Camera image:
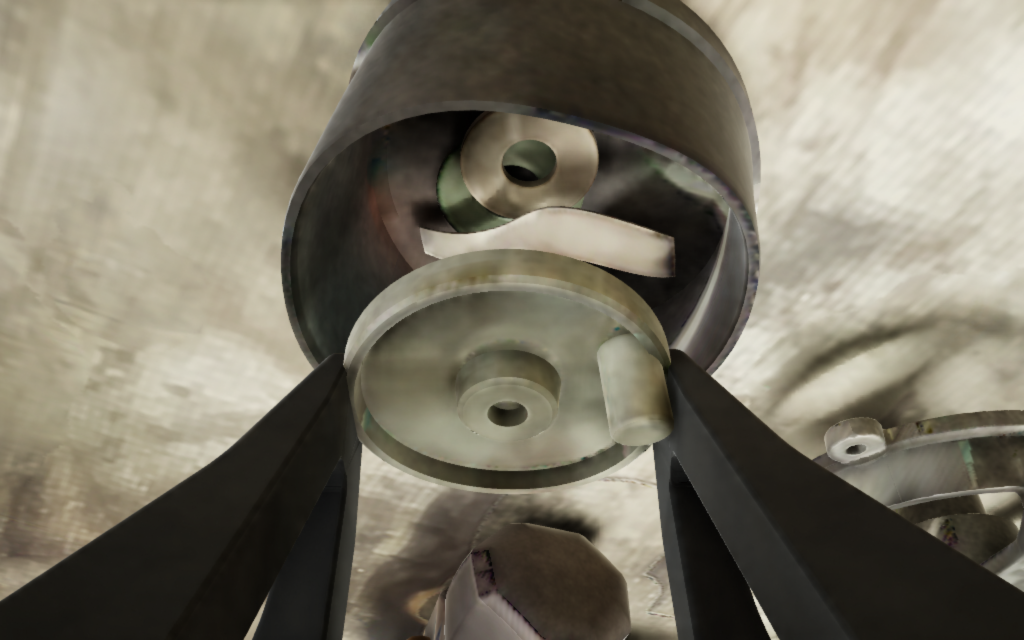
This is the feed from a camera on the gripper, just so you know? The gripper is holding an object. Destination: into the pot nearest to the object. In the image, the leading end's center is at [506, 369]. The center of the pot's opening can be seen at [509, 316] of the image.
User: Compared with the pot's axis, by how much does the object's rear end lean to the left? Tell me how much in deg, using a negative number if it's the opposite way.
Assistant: 1

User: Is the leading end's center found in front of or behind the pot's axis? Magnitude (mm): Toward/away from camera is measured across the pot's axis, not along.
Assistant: in front, 2.9 mm

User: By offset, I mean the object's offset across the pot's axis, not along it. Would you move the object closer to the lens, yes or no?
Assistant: No

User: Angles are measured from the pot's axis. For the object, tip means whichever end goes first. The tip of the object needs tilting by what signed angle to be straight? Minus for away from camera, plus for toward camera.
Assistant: -2°

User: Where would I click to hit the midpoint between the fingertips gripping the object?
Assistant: [506, 386]

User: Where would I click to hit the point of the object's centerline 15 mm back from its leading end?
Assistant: [505, 458]

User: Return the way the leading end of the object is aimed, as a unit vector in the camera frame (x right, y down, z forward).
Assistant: [0.01, -0.70, 0.72]

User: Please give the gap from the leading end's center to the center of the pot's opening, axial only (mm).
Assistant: 13.9 mm

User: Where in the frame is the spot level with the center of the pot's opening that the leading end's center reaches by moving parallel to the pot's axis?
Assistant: [506, 302]
